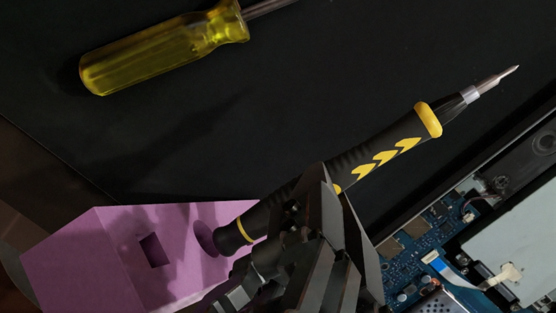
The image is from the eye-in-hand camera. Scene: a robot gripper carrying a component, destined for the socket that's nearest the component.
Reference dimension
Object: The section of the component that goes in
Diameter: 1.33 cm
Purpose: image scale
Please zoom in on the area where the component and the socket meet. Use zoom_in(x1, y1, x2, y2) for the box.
zoom_in(190, 190, 290, 290)
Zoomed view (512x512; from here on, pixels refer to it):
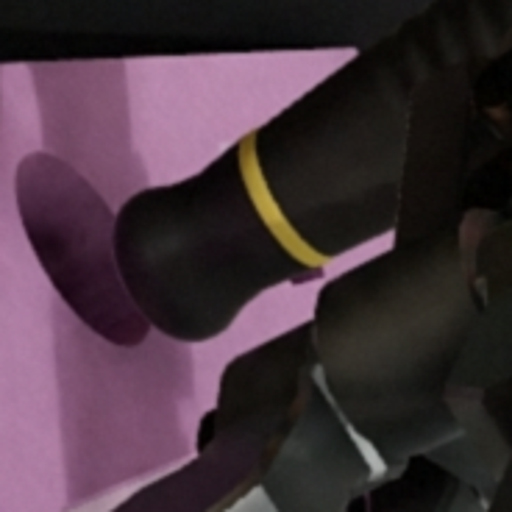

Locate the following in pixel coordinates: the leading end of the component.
(145, 282)

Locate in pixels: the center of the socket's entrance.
(84, 247)

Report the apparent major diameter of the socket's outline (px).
220 px

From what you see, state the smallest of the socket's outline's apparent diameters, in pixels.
89 px

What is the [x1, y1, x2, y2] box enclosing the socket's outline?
[15, 151, 151, 346]

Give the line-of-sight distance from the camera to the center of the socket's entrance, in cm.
23.0 cm

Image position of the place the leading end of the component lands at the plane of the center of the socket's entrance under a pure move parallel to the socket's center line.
(96, 312)

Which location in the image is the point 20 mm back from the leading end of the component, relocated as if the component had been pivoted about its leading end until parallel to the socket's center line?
(350, 159)

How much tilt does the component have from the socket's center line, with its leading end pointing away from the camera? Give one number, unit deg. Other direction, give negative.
1

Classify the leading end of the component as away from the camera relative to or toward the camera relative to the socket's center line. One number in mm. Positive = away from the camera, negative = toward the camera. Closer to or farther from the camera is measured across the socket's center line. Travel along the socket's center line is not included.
-4.5
